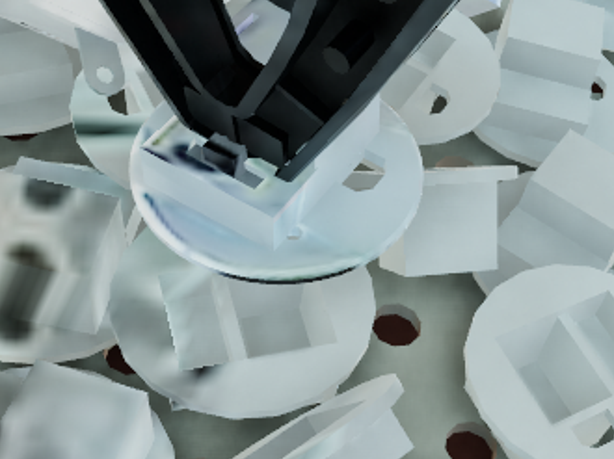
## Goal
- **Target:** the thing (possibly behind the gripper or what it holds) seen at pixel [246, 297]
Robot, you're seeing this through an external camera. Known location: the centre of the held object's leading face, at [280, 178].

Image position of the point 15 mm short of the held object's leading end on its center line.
[280, 85]

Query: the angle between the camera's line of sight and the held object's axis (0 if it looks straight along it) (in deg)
41

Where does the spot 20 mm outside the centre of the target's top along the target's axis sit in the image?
[253, 200]

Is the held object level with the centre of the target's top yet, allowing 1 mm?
No

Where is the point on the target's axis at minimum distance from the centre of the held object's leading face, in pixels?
[252, 209]

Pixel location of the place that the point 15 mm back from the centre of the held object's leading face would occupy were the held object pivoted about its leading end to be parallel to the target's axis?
[289, 89]

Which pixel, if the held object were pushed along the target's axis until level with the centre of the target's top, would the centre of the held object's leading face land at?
[271, 267]

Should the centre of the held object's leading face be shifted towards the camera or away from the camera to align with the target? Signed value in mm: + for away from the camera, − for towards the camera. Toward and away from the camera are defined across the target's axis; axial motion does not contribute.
-5.0

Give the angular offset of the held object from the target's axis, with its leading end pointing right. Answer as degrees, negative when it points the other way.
+4

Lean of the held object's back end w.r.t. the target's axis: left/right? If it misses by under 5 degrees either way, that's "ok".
ok
